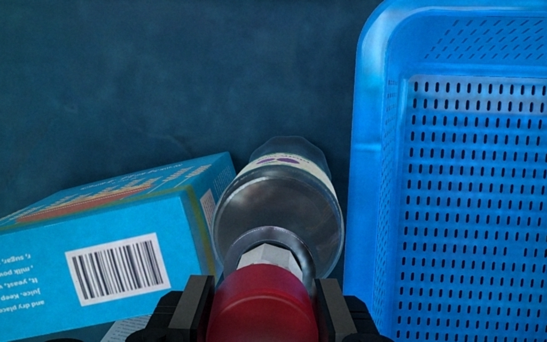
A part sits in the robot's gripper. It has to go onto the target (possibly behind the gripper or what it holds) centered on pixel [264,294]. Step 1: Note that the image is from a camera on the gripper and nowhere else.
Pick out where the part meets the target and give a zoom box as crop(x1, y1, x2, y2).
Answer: crop(190, 192, 340, 342)
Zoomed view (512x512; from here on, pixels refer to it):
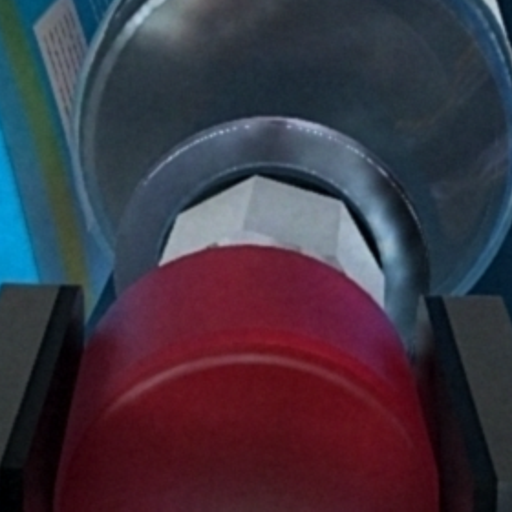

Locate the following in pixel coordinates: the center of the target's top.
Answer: (256, 349)

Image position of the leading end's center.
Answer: (244, 407)

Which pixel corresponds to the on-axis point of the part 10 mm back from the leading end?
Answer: (246, 459)

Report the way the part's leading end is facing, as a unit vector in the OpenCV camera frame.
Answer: [-0.03, -0.16, 0.99]

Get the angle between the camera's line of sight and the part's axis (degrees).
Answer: 24.1

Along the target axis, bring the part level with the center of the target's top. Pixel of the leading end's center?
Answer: (259, 330)

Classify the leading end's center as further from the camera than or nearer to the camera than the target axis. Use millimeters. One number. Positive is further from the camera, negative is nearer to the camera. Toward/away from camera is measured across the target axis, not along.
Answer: -2

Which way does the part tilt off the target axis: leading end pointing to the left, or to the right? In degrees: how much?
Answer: 5.3° left

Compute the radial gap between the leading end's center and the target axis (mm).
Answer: 2
